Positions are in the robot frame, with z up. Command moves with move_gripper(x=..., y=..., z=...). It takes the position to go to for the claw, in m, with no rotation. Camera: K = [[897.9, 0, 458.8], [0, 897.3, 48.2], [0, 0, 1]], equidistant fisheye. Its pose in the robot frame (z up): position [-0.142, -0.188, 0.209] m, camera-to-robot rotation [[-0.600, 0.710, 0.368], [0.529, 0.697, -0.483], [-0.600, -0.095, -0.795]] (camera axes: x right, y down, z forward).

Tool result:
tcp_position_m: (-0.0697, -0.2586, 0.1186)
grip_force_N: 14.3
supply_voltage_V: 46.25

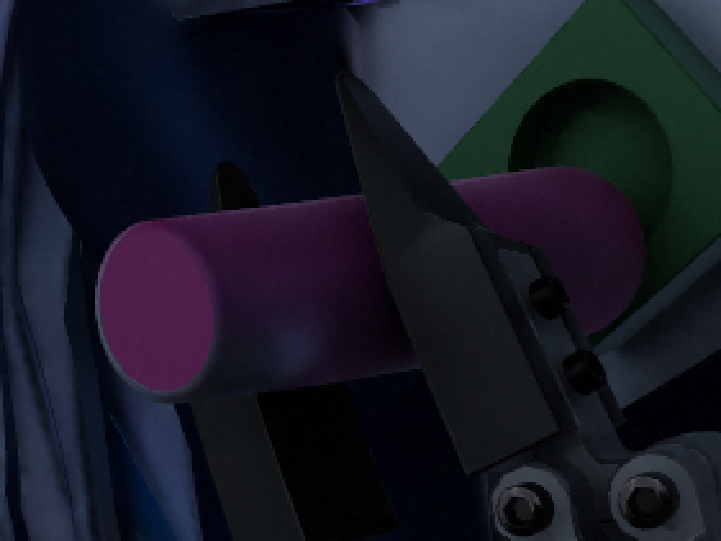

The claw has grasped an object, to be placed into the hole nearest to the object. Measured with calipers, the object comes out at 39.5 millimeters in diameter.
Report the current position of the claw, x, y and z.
(-0.0697, -0.2586, 0.1186)

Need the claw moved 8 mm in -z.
move_gripper(x=-0.0697, y=-0.2586, z=0.1106)

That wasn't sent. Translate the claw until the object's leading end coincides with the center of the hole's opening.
move_gripper(x=-0.0831, y=-0.2707, z=0.1101)
